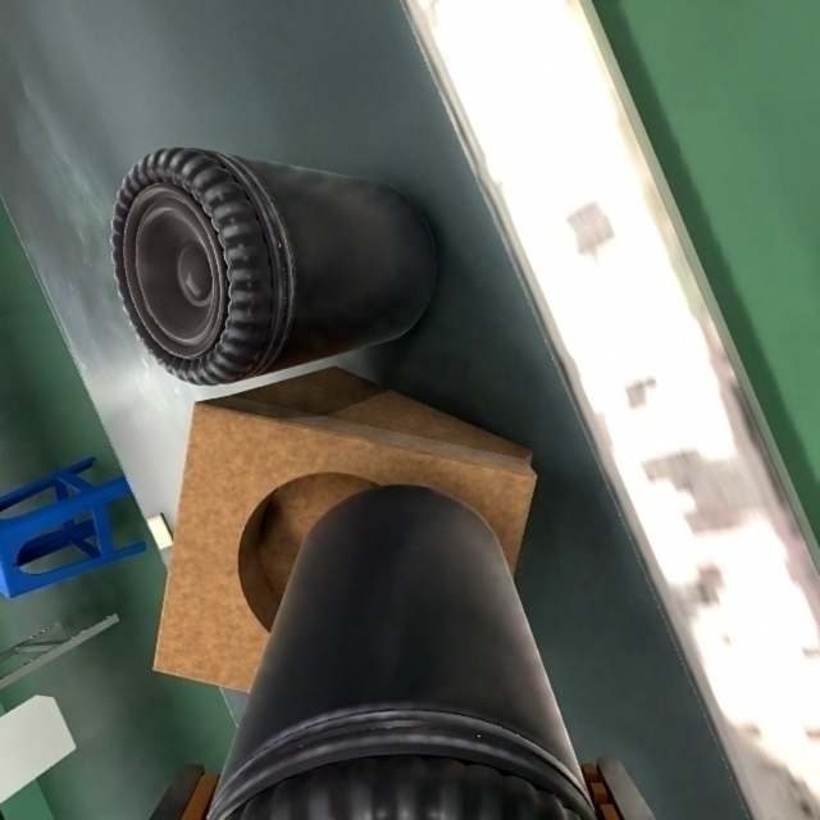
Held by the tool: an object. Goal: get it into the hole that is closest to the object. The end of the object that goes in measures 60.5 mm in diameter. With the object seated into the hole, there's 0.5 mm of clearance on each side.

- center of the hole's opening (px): [333, 567]
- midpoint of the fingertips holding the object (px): [402, 805]
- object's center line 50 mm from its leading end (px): [401, 723]
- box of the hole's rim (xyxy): [238, 472, 430, 659]
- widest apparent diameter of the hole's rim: 195 px
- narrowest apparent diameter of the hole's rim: 184 px
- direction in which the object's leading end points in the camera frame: [-0.02, -0.31, 0.95]
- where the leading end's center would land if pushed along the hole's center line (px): [403, 559]
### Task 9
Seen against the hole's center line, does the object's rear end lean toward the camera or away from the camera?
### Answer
away
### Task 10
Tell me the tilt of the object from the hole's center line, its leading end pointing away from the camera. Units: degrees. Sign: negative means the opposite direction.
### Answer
-10
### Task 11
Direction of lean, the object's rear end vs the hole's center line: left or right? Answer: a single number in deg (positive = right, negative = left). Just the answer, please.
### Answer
8
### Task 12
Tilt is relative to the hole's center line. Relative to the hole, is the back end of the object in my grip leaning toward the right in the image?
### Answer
Yes
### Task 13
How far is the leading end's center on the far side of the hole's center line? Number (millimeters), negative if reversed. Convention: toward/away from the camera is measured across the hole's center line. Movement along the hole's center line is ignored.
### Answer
-10.5
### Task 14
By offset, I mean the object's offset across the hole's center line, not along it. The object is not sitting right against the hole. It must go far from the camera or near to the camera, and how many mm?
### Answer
Far from the camera, by 10.5 mm.
